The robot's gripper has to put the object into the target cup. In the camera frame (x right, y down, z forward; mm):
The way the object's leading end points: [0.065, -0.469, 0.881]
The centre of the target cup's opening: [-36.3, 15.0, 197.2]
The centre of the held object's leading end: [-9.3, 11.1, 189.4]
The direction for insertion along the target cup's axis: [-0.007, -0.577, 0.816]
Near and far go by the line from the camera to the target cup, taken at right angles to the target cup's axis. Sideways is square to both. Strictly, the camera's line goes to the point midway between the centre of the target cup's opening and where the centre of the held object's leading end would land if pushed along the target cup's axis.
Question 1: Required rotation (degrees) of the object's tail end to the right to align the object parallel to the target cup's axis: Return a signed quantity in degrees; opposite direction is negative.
5

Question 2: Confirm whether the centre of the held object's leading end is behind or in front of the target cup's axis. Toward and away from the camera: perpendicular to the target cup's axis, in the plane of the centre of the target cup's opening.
in front

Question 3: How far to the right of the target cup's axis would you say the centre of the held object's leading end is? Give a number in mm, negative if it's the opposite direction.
25

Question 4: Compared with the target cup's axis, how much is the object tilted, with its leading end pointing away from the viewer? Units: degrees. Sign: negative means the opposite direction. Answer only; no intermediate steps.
6
